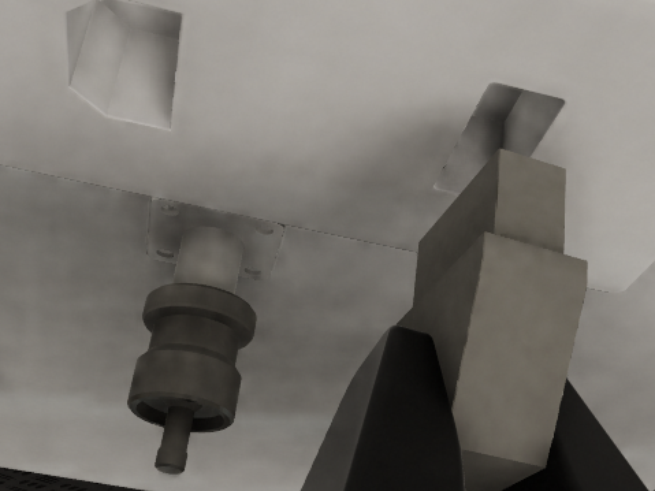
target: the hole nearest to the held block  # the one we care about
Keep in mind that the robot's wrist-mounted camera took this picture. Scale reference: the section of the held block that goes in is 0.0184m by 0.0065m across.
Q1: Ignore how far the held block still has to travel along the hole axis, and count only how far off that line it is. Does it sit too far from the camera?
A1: No.
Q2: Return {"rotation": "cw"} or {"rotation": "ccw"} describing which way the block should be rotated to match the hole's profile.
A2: {"rotation": "ccw"}
